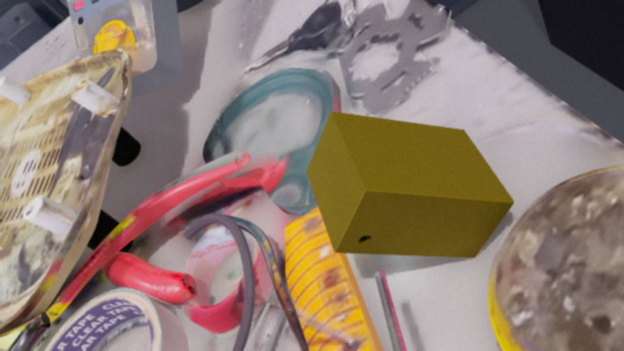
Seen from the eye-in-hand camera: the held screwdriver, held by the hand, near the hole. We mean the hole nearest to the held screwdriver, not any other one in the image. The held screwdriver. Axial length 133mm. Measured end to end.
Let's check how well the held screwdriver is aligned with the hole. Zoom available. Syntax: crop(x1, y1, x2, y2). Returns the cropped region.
crop(290, 141, 500, 351)
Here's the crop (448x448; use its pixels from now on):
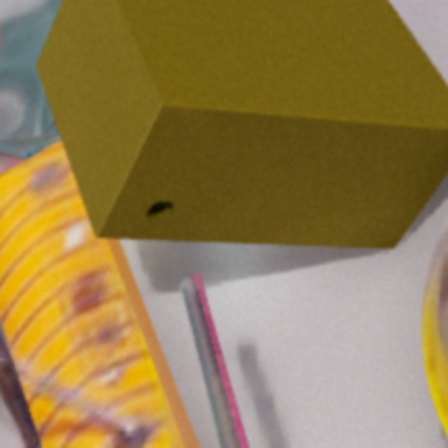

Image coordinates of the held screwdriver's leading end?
(190, 281)

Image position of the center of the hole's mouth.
(160, 210)

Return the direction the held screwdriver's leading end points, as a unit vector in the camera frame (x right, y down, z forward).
[-0.09, -0.47, 0.88]

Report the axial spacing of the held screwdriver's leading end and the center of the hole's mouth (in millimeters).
22.6

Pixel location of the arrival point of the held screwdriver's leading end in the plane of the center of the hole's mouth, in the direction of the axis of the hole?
(151, 184)

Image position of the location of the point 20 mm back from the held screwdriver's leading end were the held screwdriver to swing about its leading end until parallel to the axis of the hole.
(231, 380)

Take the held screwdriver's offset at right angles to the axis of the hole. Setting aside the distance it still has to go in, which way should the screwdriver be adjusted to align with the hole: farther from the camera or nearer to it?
Farther

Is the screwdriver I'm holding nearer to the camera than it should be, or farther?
It's nearer than it should be.

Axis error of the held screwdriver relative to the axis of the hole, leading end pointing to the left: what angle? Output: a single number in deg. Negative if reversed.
-3

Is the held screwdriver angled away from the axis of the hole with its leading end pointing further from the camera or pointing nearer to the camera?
further
